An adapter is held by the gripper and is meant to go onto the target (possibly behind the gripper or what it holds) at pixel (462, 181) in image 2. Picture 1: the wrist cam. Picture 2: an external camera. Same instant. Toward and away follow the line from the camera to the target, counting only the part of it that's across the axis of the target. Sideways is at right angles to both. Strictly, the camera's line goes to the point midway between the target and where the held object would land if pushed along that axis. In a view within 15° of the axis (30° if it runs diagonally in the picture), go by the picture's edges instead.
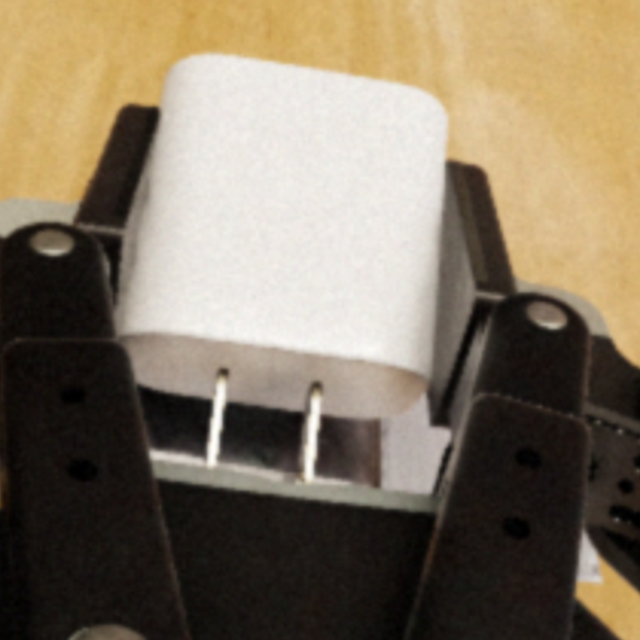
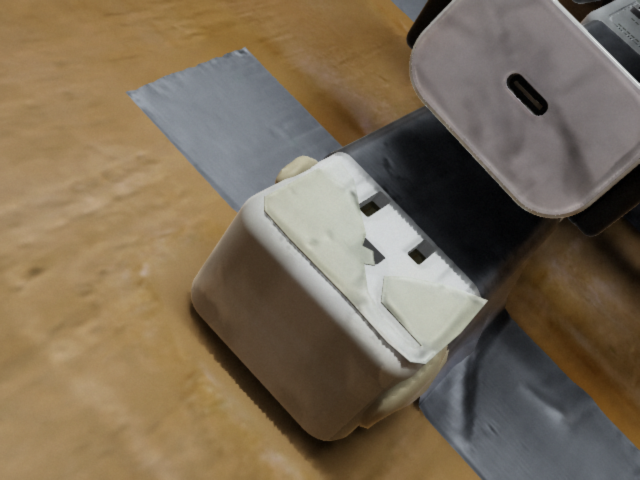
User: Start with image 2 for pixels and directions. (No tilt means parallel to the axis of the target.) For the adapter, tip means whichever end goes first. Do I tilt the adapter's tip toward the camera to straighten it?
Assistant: No.
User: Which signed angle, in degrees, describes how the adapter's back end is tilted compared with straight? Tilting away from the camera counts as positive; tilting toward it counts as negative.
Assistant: +19°
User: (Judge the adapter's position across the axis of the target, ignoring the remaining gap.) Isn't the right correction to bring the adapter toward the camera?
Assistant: No
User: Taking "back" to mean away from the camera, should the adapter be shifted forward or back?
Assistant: back
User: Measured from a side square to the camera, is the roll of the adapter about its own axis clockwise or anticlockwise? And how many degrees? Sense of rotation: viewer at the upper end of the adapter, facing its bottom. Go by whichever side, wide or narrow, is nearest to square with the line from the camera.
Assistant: Clockwise, 6 degrees
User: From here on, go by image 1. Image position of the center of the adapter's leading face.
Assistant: (275, 277)
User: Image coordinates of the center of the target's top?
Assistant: (258, 341)
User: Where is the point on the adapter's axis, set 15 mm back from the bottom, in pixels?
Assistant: (287, 238)
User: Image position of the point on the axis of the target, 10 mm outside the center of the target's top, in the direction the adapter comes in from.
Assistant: (269, 301)
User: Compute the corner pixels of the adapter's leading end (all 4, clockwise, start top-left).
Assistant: (187, 143), (393, 176), (372, 422), (145, 390)
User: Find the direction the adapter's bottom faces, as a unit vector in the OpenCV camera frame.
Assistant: [-0.16, 0.36, 0.92]
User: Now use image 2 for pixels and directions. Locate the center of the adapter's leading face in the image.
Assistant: (486, 148)
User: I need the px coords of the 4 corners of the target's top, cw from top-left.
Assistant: (339, 148), (446, 95), (566, 210), (484, 293)
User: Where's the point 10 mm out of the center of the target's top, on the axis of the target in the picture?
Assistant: (491, 149)
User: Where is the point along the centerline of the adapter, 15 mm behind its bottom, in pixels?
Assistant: (544, 95)
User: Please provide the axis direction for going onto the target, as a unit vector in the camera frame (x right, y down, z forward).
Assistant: [-0.48, 0.61, 0.63]
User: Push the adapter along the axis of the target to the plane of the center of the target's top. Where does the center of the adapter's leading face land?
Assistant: (453, 185)
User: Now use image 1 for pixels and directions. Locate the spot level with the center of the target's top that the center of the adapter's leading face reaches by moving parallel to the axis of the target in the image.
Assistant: (262, 323)
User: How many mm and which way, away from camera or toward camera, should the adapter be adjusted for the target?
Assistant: 3.9 mm toward the camera.
